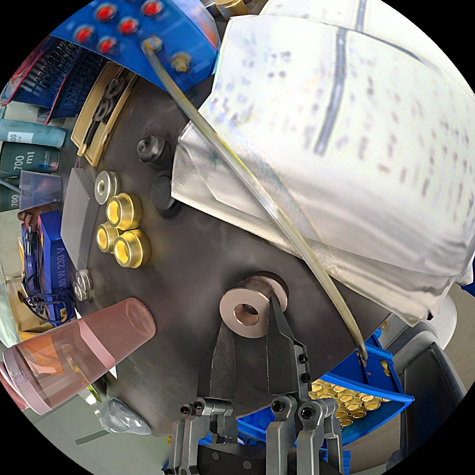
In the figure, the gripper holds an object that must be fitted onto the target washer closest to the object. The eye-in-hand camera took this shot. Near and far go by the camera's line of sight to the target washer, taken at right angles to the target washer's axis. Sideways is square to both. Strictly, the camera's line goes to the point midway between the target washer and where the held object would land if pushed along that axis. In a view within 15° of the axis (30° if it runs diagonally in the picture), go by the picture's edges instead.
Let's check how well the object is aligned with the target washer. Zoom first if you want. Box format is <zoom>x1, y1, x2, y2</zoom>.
<zoom>180, 250, 300, 370</zoom>
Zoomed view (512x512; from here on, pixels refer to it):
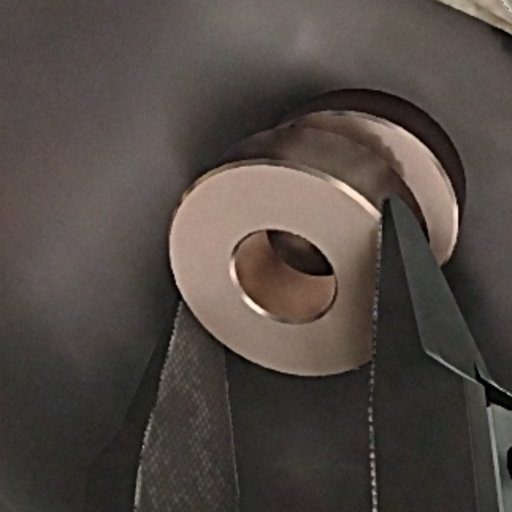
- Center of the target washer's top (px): (345,216)
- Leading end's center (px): (312,235)
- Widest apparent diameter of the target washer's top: 224 px
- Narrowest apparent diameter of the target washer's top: 193 px
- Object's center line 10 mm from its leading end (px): (290,266)
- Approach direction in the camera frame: [0.36, -0.15, 0.92]
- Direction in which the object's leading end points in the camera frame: [0.40, -0.18, 0.90]
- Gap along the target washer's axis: 0.010 m
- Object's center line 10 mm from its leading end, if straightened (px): (293,264)
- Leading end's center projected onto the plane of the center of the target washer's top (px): (328,208)
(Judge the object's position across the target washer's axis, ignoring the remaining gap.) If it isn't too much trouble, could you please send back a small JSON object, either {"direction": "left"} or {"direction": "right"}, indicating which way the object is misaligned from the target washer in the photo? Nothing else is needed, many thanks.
{"direction": "left"}
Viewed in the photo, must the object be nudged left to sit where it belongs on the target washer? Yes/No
No
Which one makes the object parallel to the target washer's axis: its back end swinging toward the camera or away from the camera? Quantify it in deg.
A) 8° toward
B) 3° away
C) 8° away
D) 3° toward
D
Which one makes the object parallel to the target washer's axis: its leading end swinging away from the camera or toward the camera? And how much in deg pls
Away, 3°
